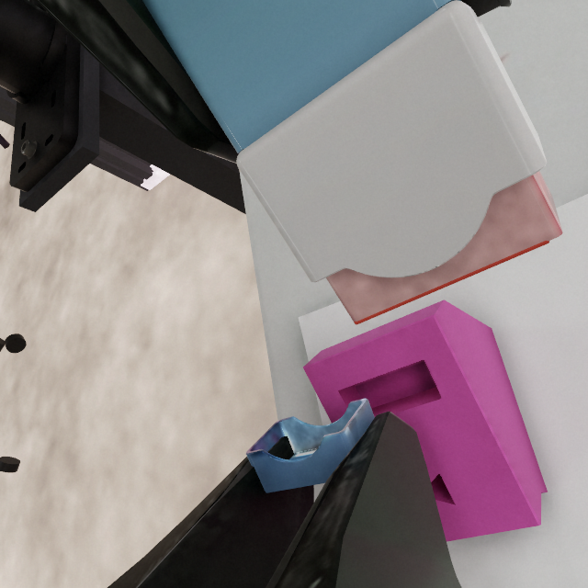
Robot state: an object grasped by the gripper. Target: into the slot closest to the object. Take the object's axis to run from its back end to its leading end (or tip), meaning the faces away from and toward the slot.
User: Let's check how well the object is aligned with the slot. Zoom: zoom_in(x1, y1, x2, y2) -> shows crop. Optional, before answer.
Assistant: zoom_in(190, 250, 490, 550)
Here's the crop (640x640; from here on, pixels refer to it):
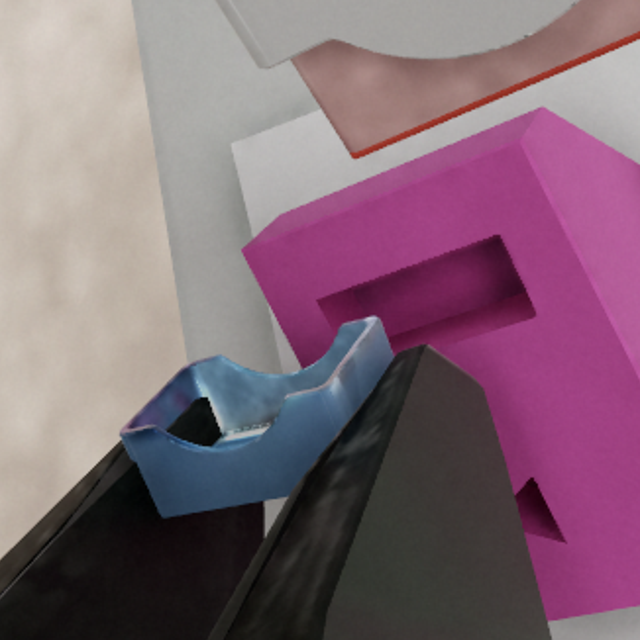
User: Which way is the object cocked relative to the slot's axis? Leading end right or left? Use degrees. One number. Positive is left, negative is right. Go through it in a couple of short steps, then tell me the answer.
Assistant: Leading end at (297, 379)
10 mm back along its center line: (259, 428)
If it were straight, that would be at (259, 429)
The difference has a component of 0.1 px left
At about 10.14 px/mm, that's 0.1 / 10.14 = 0.0 mm
Its back end leans asin(0.0 / 10) = 0° that way
So: 0
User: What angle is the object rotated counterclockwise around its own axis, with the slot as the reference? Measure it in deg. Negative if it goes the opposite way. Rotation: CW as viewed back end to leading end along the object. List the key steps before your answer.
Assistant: Across its leading end, its midline runs from (280, 338) to (315, 420)
Matched to the slot, that would run from (277, 339) to (318, 419)
So it's rolled about 4° clockwise
So: -4
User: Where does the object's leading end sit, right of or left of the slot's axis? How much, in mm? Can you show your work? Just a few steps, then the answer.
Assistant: Leading end at (297, 379), slot at (423, 307)
Gap along the axis ≈ 21.4 mm
Pushed straight in, it lands at (362, 295)
Its miss has a component of 62.2 px left
Scale that way ≈ 8.45 px/mm
Offset = 62.2 / 8.45 = 7.4 mm
So: left, 7.4 mm
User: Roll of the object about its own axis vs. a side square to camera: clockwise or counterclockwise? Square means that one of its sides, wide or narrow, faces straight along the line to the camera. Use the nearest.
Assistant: clockwise
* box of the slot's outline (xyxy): [315, 233, 541, 374]
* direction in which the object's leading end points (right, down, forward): [0.42, -0.24, 0.88]
